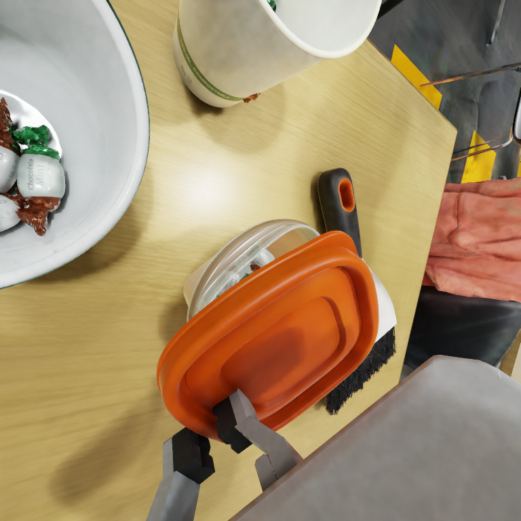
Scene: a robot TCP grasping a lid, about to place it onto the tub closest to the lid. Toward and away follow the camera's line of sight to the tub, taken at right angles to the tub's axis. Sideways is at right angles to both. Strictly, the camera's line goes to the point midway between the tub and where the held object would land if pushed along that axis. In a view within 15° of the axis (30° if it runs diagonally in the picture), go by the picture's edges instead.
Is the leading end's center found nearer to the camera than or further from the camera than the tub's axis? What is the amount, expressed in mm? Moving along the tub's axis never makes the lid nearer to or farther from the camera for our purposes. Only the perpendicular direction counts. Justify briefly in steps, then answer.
Leading end at (284, 344), tub at (290, 316)
Gap along the axis ≈ 24.8 mm
Pushed straight on, it lands at (260, 326)
Its miss has a component of 21.2 px nearer to the camera
Scale that way ≈ 1.15 px/mm
Offset = 21.2 / 1.15 = 18.4 mm
Answer: 18.4 mm nearer
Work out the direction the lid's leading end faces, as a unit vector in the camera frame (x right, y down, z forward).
[-0.44, -0.48, 0.76]
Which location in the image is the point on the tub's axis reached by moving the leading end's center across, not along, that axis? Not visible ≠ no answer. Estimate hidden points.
(317, 331)
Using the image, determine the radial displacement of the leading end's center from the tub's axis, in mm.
24.1
